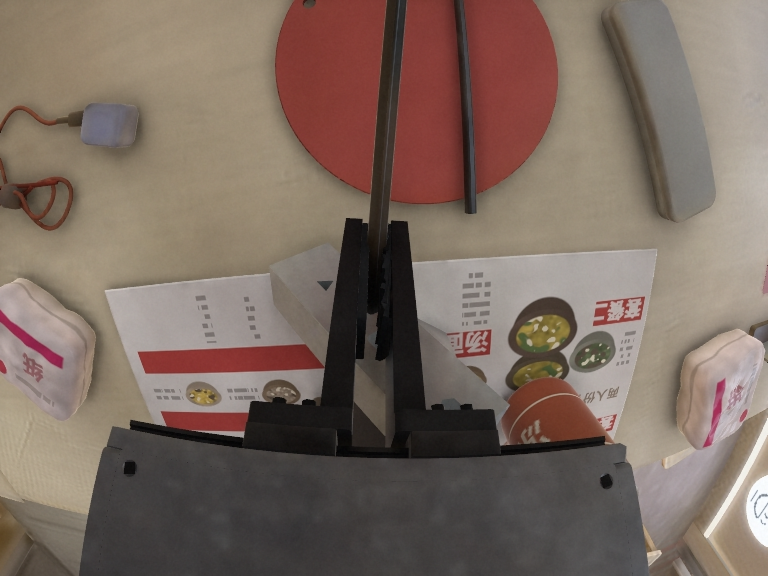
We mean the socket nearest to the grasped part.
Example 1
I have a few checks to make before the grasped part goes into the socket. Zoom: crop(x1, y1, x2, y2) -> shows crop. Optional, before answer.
crop(280, 250, 420, 390)
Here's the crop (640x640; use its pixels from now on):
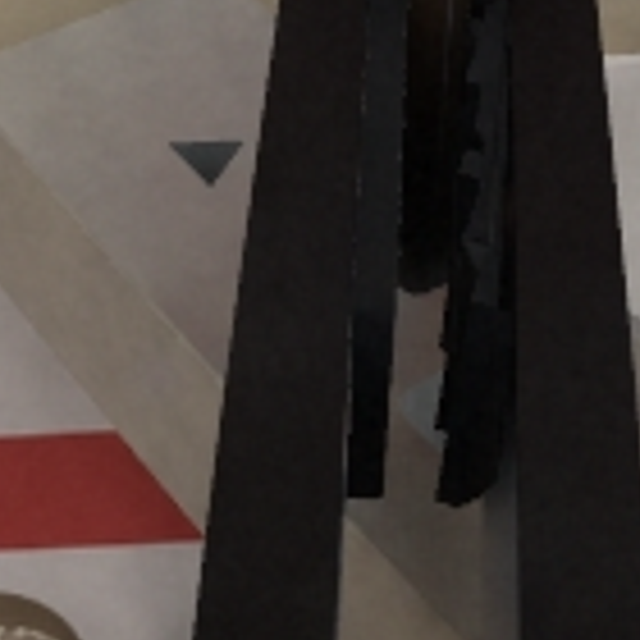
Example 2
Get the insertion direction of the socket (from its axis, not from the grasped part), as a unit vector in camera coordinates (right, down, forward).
[-0.09, 0.74, 0.67]
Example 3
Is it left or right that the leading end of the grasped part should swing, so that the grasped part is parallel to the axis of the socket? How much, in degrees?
2° left
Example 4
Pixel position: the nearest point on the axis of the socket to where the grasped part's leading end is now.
[475, 301]
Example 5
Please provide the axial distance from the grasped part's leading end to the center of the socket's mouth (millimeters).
15
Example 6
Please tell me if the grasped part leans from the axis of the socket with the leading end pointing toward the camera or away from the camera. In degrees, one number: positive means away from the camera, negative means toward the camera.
-7
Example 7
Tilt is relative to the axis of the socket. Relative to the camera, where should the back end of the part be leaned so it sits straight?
Toward the camera
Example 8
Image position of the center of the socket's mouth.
[460, 410]
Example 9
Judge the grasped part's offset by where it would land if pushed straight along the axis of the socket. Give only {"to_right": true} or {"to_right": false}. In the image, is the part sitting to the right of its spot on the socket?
{"to_right": false}
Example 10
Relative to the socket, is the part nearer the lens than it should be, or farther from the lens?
Farther
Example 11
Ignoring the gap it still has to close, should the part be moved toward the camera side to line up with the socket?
Yes
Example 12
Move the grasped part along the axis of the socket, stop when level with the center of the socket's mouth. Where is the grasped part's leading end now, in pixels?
[408, 379]
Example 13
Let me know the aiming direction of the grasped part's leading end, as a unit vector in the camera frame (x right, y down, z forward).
[-0.08, 0.82, 0.56]
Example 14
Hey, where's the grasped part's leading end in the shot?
[419, 270]
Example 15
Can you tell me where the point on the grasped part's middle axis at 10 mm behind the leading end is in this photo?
[426, 178]
